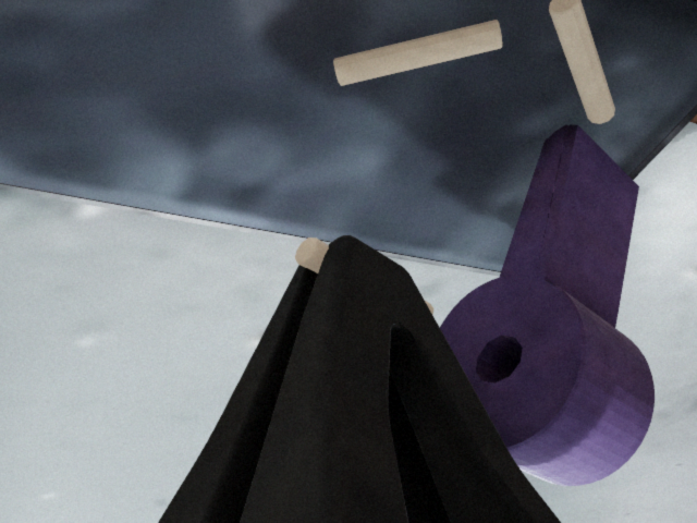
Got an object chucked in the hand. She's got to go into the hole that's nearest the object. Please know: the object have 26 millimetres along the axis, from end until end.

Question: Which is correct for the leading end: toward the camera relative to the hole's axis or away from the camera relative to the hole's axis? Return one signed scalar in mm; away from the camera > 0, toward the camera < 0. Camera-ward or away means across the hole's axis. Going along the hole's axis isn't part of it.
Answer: +4

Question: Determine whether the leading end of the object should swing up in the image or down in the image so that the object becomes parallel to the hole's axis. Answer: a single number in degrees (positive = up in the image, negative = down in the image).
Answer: -1
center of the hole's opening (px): [498, 358]
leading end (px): [423, 315]
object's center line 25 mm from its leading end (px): [312, 253]
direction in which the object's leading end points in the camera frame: [0.68, 0.39, 0.62]
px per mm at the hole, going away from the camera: 4.7
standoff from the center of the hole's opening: 17 mm
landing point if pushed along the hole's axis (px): [483, 349]
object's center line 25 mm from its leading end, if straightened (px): [313, 252]
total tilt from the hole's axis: 1°
